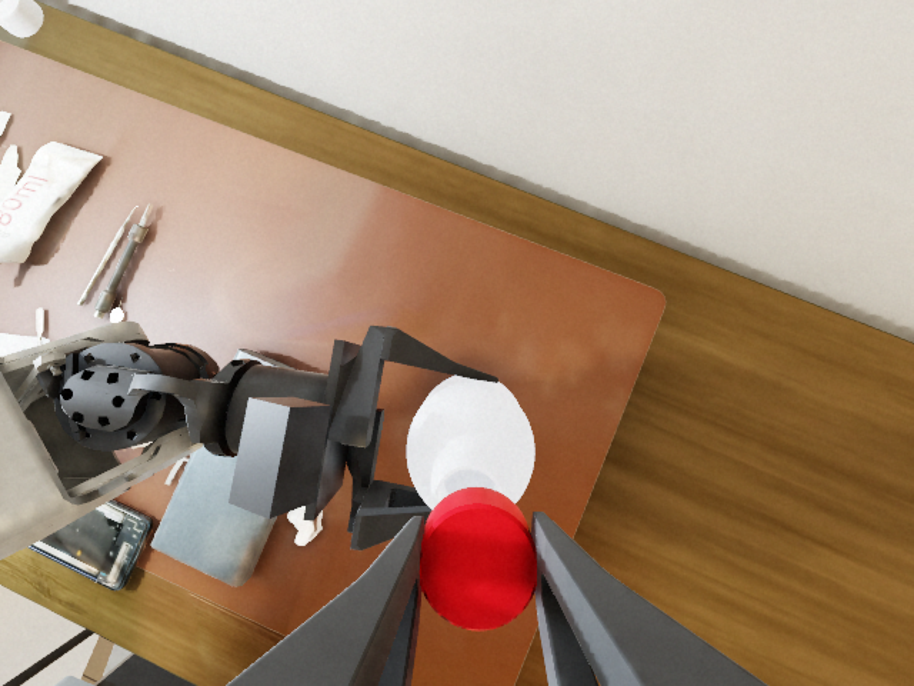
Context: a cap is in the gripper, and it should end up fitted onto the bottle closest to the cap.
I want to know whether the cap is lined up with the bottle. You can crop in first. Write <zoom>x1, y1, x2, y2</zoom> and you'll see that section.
<zoom>330, 410, 570, 650</zoom>
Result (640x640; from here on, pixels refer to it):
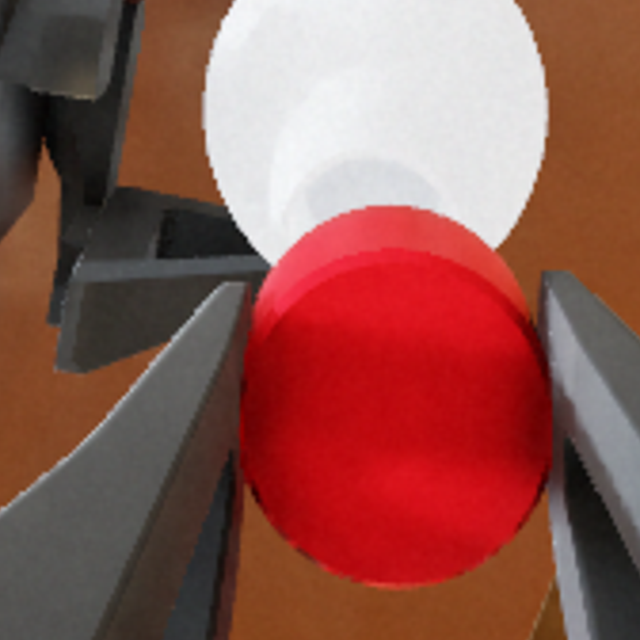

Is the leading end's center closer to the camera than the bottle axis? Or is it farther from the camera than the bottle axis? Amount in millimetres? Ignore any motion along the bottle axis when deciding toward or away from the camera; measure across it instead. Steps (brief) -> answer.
Leading end at (391, 351), bottle at (370, 242)
Gap along the axis ≈ 24.3 mm
Pushed straight on, it lands at (389, 269)
Its miss has a component of 26.6 px farther from the camera
Scale that way ≈ 7.78 px/mm
Offset = 26.6 / 7.78 = 3.4 mm
Answer: 3.4 mm farther

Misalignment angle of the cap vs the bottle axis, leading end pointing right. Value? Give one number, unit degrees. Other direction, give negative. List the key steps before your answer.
Leading end at (391, 351)
10 mm back along its center line: (394, 394)
If it were straight, that would be at (392, 396)
The difference has a component of 1.8 px right
At about 10.16 px/mm, that's 1.8 / 10.16 = 0.2 mm
Its tail end leans asin(0.2 / 10) = 1° that way, so its leading end points left
Answer: -1

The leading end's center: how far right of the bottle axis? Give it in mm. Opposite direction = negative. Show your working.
Leading end at (391, 351), bottle at (370, 242)
Gap along the axis ≈ 24.3 mm
Pushed straight on, it lands at (389, 269)
Its miss has a component of 18.6 px right
Scale that way ≈ 7.57 px/mm
Offset = 18.6 / 7.57 = 2.5 mm
Answer: 2.5
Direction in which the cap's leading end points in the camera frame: [0.02, 0.09, 1.00]
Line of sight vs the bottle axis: 18 degrees
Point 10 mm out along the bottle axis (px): (370, 269)
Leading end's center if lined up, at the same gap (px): (368, 317)
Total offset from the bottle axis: 4.2 mm
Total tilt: 1 degree
